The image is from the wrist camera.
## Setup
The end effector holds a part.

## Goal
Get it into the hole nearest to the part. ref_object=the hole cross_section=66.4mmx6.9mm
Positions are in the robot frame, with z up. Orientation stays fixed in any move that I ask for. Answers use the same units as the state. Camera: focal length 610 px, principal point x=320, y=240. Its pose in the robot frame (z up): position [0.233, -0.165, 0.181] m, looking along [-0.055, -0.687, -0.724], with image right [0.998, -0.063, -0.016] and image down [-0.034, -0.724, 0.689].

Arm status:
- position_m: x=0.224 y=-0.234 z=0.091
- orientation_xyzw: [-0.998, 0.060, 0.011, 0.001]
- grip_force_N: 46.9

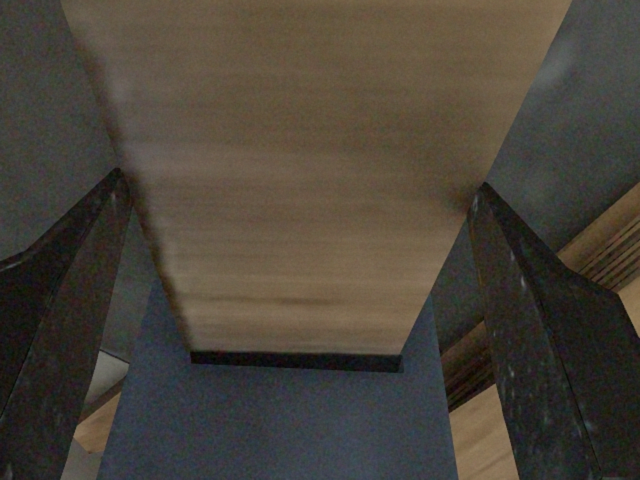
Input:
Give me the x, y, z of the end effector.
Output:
x=0.224 y=-0.234 z=0.091
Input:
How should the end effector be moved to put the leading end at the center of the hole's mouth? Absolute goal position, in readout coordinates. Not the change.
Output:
x=0.224 y=-0.241 z=0.089
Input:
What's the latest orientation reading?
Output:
[-0.998, 0.060, 0.011, 0.001]
